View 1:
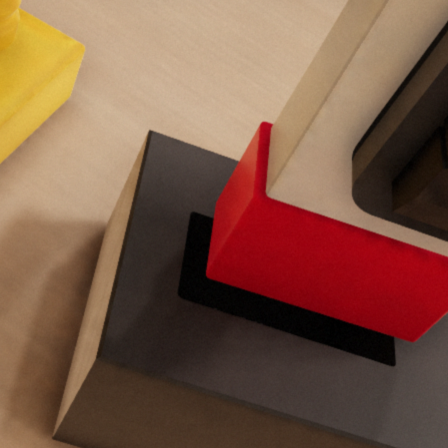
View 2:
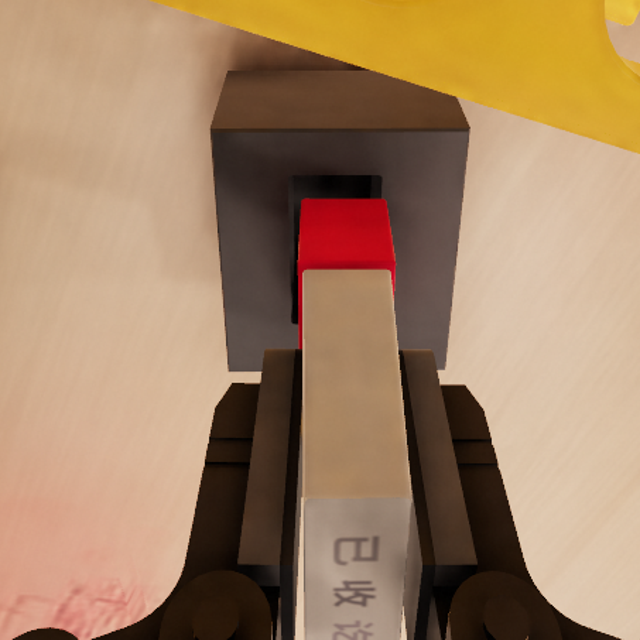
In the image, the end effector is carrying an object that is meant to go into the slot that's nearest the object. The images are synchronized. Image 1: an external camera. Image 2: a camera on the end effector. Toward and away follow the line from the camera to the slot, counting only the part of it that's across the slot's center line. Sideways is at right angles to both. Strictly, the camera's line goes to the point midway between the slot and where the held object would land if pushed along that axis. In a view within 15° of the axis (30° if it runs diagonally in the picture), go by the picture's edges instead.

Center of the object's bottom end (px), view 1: [312, 271]
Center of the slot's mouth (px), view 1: [290, 287]
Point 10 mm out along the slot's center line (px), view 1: [317, 254]
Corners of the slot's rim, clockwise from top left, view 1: [190, 210], [390, 278], [396, 367], [176, 296]
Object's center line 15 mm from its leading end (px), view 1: [353, 219]
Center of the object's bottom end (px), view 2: [342, 272]
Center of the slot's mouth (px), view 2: [334, 253]
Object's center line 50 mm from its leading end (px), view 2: [350, 487]
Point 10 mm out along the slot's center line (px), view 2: [335, 284]
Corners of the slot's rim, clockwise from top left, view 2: [288, 175], [382, 175], [375, 323], [291, 324]
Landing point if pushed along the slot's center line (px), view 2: [341, 261]
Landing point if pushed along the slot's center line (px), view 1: [302, 283]

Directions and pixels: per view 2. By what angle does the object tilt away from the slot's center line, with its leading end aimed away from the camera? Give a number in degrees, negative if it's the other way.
1

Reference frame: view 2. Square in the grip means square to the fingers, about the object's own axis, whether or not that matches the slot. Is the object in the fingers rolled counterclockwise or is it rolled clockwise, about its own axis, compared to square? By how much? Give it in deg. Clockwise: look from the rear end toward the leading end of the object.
Counterclockwise, 1°
